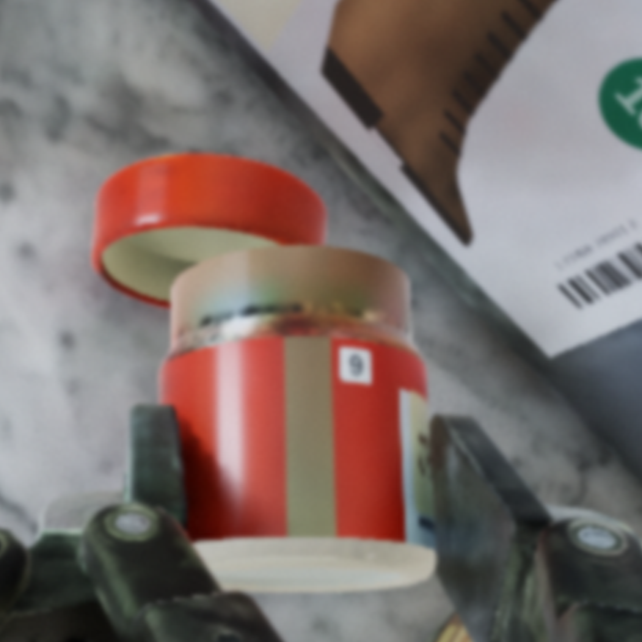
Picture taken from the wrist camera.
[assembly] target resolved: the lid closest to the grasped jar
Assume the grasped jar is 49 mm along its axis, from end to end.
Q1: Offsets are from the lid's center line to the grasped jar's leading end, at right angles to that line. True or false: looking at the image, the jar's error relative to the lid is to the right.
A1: True
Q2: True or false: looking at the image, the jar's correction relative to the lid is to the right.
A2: False
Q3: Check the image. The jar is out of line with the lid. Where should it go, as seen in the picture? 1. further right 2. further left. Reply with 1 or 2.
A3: 2
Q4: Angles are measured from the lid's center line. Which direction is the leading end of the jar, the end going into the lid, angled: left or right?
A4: left
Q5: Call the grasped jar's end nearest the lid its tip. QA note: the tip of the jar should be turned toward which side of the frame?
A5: Right
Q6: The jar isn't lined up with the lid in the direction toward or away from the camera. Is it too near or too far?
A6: Too near
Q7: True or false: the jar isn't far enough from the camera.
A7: True
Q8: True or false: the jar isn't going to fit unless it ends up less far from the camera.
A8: False
